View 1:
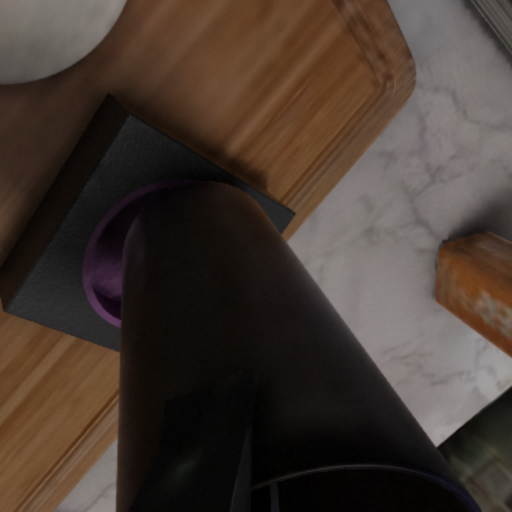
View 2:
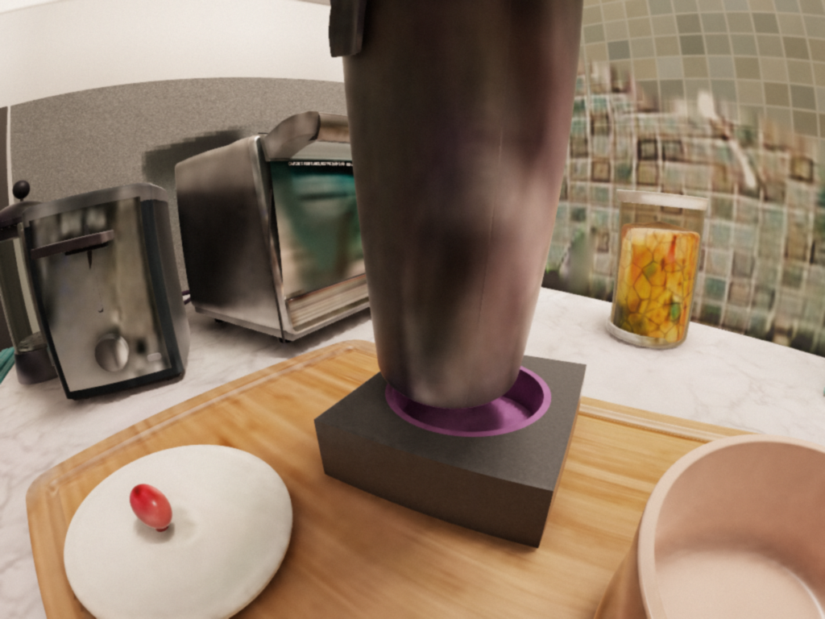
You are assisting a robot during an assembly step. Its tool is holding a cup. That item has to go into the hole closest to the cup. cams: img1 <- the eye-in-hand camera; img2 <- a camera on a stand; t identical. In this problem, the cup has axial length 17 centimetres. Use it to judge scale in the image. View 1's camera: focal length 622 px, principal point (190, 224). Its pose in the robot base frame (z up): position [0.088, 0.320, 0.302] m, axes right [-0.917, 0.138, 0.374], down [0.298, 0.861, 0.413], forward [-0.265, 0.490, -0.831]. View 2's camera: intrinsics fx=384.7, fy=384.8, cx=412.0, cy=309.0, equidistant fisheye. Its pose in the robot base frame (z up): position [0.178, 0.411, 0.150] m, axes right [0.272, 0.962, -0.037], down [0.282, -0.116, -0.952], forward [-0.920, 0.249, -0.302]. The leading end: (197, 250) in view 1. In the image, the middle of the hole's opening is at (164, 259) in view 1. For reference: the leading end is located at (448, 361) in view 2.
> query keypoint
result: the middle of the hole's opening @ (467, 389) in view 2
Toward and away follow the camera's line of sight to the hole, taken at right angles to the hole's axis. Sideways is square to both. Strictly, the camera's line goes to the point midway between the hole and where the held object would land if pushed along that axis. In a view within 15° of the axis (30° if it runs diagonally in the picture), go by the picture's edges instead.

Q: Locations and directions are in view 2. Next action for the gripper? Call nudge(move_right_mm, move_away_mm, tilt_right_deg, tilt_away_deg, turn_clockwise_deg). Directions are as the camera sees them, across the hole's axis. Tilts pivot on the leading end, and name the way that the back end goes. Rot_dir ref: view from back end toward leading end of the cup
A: nudge(10.2, -10.9, -4, 14, 0)
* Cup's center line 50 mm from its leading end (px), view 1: (215, 310)
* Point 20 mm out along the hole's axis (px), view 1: (179, 279)
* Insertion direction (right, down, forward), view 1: [-0.37, -0.41, 0.83]
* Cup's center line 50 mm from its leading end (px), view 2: (453, 273)
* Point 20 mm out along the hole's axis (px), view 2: (468, 352)
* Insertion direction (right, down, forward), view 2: [0.04, 0.95, 0.30]
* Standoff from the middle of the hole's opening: 9.8 mm
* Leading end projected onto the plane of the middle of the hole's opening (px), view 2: (448, 378)
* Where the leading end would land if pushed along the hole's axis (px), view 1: (189, 241)
